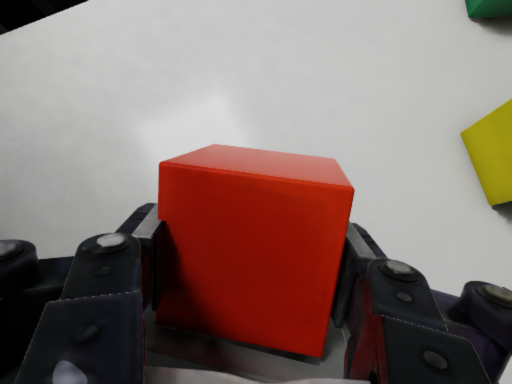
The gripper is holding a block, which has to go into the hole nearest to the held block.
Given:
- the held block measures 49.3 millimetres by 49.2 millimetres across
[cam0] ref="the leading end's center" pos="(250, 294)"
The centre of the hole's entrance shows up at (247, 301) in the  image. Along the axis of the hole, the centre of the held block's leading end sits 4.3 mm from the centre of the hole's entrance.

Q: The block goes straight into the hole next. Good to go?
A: No. Tilt the block's tail end 4° right and 5° away from the camera, pivoting on its leading end. Move the block 0.5 mm left and 2.2 mm away from the camera. Then guide it straight in.

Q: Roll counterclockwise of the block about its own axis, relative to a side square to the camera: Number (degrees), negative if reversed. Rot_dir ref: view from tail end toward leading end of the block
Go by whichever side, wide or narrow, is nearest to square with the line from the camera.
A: -6

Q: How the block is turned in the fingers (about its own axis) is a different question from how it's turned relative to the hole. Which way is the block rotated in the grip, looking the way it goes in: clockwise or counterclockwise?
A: clockwise

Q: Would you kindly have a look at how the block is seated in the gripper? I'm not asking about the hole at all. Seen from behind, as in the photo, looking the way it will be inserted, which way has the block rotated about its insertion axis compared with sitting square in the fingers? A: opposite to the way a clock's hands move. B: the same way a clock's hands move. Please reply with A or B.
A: B
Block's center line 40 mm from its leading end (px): (262, 187)
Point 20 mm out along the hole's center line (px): (257, 251)
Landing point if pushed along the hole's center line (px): (248, 304)
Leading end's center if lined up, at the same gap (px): (249, 291)
